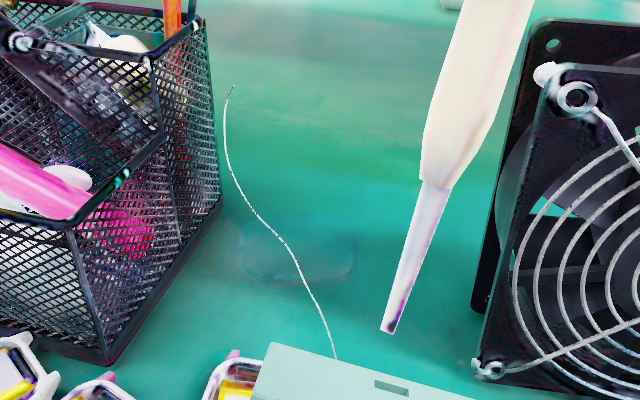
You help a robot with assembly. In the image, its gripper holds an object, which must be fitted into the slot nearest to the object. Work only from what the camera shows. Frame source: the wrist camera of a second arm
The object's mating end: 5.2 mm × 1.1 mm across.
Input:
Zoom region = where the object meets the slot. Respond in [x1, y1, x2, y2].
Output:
[290, 110, 580, 400]
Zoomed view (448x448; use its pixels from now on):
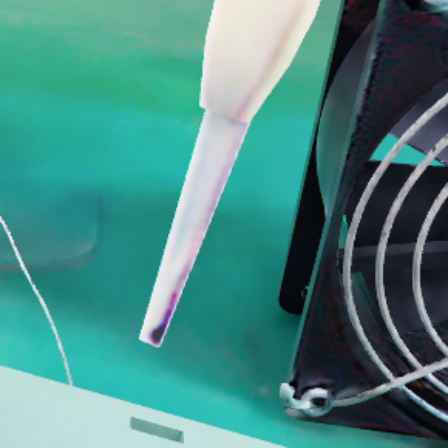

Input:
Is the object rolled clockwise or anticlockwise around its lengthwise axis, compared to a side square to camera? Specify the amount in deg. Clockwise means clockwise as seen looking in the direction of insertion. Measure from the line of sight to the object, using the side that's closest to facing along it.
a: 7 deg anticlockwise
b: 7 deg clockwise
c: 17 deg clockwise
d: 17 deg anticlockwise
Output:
b

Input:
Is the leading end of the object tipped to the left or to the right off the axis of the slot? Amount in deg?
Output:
Left, 1 deg

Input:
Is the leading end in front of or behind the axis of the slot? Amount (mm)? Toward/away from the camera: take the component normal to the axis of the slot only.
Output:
In front, 3.7 mm

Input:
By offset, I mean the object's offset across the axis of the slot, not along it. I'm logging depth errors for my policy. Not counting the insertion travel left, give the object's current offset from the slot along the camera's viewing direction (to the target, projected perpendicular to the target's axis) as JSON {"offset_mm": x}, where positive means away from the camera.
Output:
{"offset_mm": -3.7}

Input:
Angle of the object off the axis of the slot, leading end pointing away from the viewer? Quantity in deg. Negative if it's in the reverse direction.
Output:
1

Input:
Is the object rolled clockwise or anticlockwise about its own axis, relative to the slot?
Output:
Clockwise

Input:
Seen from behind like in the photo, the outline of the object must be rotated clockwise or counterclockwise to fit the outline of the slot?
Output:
counterclockwise
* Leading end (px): (149, 342)
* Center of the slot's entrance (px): (157, 430)
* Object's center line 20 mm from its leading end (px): (199, 196)
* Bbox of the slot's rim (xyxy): [130, 416, 184, 444]
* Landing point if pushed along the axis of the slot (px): (121, 431)
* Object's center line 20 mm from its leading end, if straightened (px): (196, 195)
